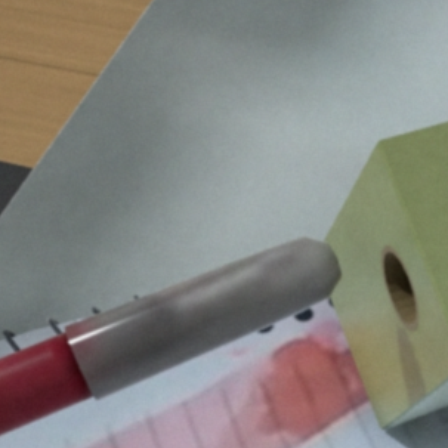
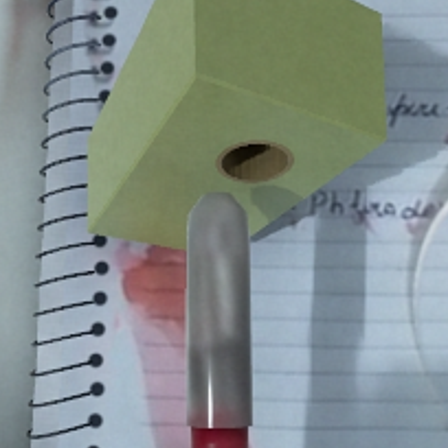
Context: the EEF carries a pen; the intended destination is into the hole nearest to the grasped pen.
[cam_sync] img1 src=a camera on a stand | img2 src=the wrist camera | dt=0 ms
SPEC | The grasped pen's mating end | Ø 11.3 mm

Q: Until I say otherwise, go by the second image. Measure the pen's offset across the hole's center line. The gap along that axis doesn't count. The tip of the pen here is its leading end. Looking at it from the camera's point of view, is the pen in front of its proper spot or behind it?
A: front
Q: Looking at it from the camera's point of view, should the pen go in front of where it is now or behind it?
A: behind
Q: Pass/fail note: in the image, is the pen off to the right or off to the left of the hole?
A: Off to the left
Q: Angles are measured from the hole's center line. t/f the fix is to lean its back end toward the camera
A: true
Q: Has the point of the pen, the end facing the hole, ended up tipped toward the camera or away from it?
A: Toward the camera
